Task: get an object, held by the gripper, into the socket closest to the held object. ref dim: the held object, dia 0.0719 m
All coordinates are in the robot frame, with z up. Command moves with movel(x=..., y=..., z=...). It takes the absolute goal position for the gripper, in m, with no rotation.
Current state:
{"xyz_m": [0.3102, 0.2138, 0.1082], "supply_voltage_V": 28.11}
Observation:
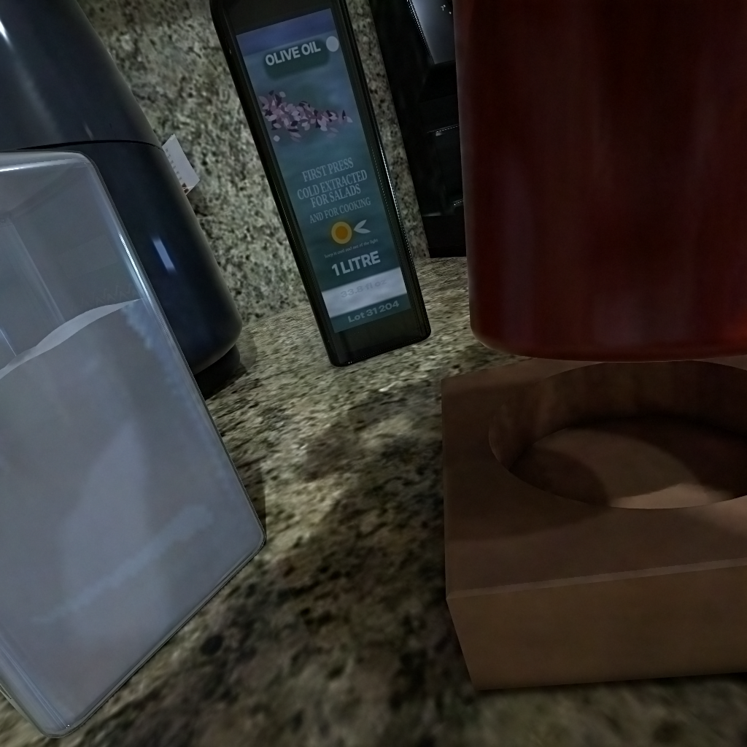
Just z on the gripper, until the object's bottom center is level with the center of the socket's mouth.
movel(x=0.3102, y=0.2138, z=0.0848)

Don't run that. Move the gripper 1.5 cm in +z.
movel(x=0.3102, y=0.2138, z=0.1232)

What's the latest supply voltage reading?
28.11 V
